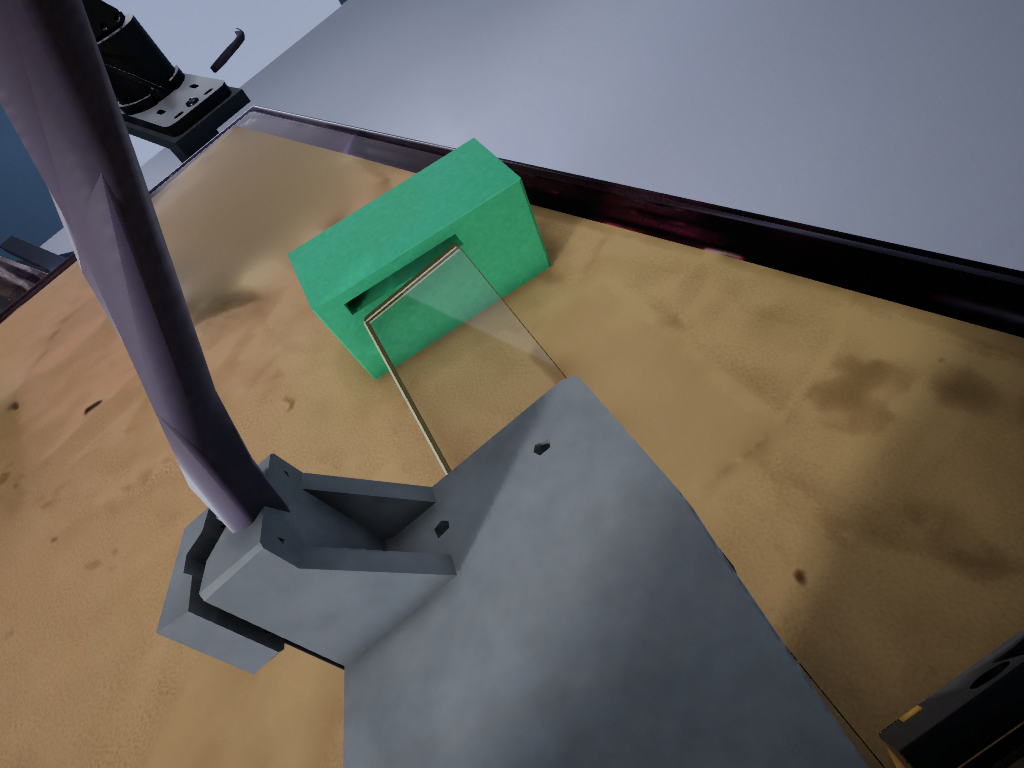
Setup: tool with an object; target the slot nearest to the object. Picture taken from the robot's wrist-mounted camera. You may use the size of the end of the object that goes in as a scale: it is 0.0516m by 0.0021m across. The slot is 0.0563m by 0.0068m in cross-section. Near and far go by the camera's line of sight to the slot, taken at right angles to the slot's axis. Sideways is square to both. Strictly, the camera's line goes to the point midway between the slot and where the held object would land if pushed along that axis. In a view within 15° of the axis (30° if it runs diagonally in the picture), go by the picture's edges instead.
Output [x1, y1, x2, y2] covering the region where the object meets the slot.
[240, 140, 560, 460]
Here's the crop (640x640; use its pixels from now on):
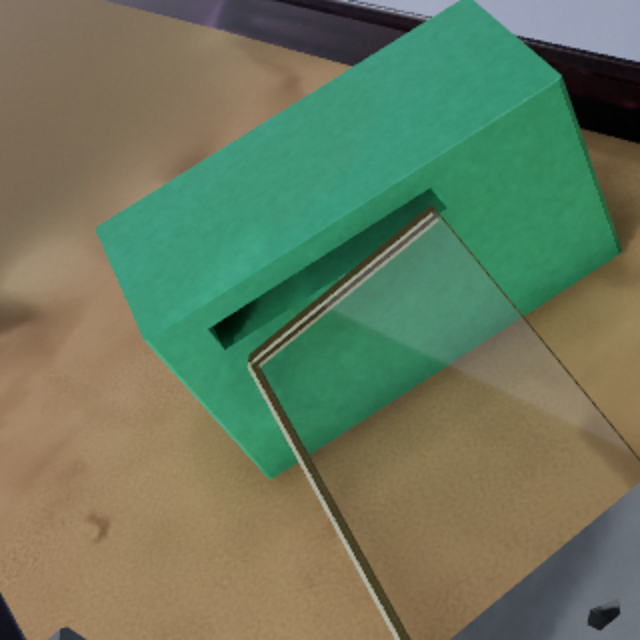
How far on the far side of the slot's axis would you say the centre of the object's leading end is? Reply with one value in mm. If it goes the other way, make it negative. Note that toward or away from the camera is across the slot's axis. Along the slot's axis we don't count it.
0.2
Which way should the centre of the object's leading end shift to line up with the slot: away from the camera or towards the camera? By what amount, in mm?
0.2 mm towards
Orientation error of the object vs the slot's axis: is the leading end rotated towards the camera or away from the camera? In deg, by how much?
6.2 degrees towards
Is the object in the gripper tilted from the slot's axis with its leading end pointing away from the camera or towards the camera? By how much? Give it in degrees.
6.2 degrees towards
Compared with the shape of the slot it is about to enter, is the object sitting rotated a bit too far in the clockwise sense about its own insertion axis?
No
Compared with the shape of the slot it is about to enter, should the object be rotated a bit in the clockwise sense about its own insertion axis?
Yes
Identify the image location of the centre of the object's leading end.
(339, 282)
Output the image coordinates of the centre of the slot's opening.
(329, 267)
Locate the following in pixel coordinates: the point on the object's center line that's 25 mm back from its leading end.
(389, 357)
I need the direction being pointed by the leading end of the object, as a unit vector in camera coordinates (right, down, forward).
[-0.49, -0.69, 0.53]
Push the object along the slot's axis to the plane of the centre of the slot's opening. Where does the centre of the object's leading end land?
(329, 268)
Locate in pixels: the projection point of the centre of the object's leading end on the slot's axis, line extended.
(339, 281)
